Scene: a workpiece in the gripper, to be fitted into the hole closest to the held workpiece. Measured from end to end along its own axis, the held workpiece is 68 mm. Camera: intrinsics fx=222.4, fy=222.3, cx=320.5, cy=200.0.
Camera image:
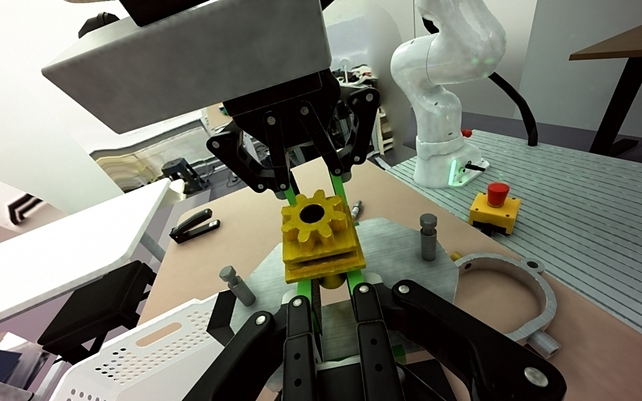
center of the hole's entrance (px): (336, 279)
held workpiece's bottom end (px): (331, 274)
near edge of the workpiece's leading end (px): (336, 288)
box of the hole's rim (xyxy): [311, 254, 365, 307]
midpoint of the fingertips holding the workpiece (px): (329, 262)
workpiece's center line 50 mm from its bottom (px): (318, 233)
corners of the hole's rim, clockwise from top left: (311, 265), (354, 254), (365, 295), (314, 307)
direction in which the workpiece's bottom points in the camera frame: [0.18, 0.68, 0.71]
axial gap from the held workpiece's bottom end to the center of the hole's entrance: 10.4 mm
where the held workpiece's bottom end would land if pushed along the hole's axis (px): (334, 282)
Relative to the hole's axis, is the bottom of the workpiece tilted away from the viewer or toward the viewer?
away
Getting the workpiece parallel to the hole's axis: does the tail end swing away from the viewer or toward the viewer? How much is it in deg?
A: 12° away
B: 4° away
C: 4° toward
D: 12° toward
A
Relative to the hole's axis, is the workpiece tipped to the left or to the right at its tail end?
right
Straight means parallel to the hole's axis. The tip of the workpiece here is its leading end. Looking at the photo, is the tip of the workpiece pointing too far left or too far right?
It's pointing too far left.
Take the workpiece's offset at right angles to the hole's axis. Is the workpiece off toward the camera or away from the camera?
toward the camera
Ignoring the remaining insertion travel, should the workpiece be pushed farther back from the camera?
Yes.
